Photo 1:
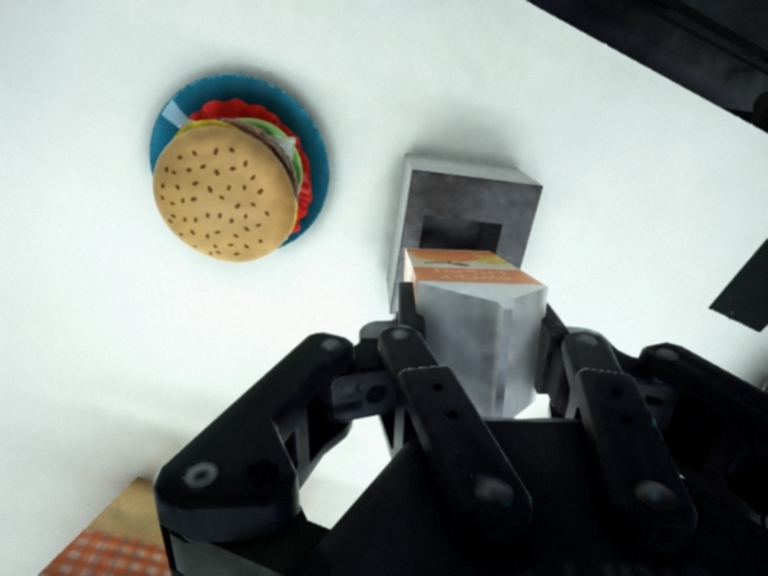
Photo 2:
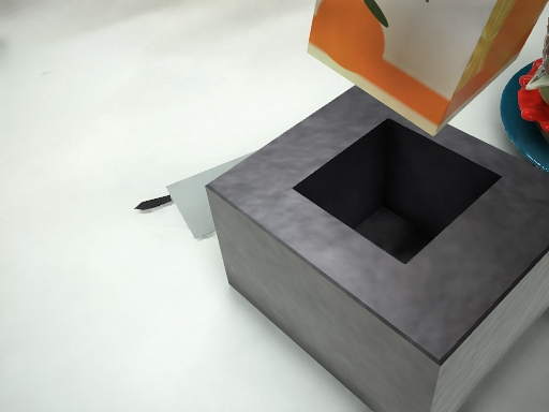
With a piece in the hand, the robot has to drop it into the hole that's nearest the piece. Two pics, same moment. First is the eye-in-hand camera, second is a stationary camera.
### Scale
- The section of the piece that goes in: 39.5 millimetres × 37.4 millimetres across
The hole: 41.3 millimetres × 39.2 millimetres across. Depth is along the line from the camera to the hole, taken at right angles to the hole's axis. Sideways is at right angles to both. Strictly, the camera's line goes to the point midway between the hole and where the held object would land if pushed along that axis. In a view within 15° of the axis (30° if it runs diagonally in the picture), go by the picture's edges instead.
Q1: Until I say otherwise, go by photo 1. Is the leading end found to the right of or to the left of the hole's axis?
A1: Left
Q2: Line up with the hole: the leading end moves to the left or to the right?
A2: Right
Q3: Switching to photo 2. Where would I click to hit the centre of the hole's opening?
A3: [395, 182]
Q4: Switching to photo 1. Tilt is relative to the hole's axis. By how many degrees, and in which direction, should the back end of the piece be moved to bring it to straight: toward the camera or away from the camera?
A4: 13°, away from the camera
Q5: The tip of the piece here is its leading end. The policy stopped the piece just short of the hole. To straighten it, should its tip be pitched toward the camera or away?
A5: Its tip should be pitched toward the camera.
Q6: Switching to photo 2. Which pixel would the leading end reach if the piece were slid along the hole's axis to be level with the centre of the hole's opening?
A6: [404, 155]
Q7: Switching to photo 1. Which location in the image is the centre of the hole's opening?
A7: [456, 255]
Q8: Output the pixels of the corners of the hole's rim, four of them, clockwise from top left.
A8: [424, 215], [503, 224], [486, 292], [412, 284]
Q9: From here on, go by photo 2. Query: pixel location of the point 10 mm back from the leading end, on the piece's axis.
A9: [426, 21]
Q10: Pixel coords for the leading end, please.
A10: [413, 55]
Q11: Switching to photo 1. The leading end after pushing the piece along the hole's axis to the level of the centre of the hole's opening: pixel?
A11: [435, 261]
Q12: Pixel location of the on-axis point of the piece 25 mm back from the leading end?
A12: [453, 301]
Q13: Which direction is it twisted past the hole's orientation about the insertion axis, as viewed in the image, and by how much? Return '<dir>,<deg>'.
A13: counterclockwise,5
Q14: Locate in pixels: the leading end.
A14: [445, 288]
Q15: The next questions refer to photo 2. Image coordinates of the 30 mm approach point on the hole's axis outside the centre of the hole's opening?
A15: [403, 91]
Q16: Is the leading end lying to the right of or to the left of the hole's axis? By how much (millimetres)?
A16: Right, 2 mm
